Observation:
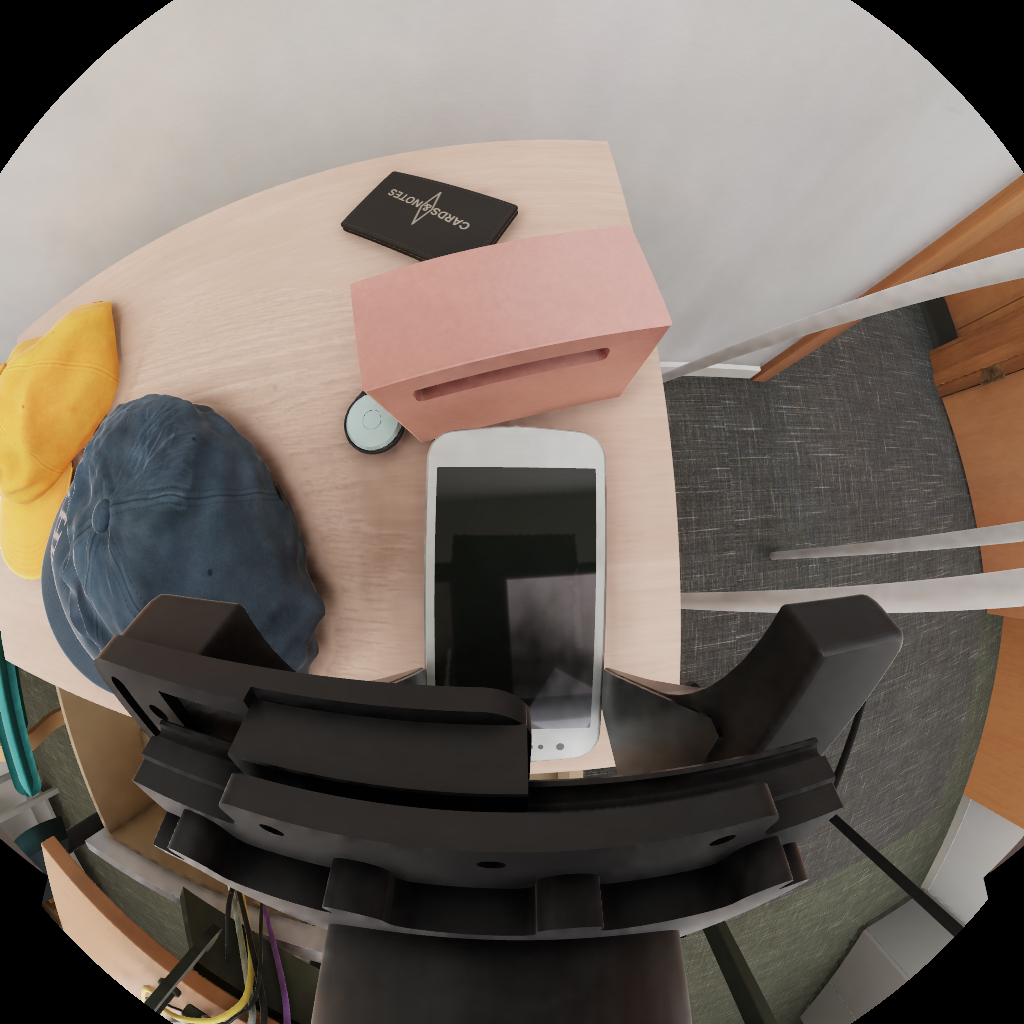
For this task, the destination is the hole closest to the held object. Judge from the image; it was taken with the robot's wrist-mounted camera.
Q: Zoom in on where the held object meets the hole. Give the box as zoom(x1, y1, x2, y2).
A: zoom(320, 270, 790, 740)
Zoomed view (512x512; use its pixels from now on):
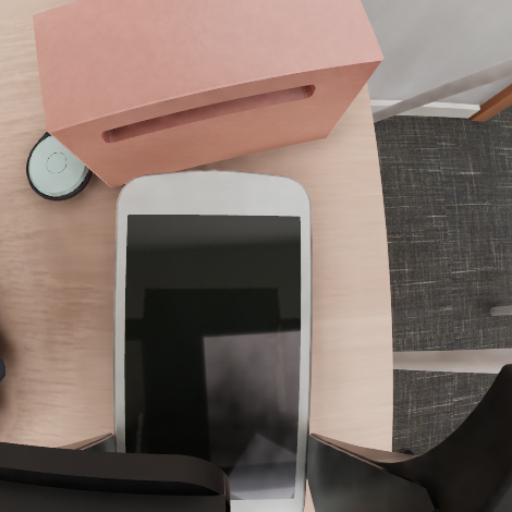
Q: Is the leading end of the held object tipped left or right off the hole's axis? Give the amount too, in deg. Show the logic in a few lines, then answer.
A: Leading end at (214, 170)
50 mm back along its center line: (213, 315)
If it were straight, that would be at (248, 310)
The difference has a component of 35.1 px left
At about 2.95 px/mm, that's 35.1 / 2.95 = 11.9 mm
Its rear end leans asin(11.9 / 50) = 14° that way, so its leading end points right
Final answer: right, 14 degrees
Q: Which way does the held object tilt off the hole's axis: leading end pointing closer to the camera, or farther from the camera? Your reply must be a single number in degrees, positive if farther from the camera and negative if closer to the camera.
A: +3
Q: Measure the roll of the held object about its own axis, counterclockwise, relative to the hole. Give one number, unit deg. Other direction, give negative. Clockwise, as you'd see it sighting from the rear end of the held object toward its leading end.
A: -1
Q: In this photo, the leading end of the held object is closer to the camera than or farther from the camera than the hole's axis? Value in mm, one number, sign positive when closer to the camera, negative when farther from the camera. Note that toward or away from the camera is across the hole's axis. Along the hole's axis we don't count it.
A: -17.0
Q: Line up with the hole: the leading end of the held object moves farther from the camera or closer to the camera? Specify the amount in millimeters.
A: closer, 17.0 mm
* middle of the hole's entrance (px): (209, 111)
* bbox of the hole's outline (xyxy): [101, 85, 315, 141]
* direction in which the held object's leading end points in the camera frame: [0.01, -1.00, 0.09]
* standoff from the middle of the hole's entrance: 15.3 mm
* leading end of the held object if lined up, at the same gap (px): (220, 155)
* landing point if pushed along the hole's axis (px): (204, 130)
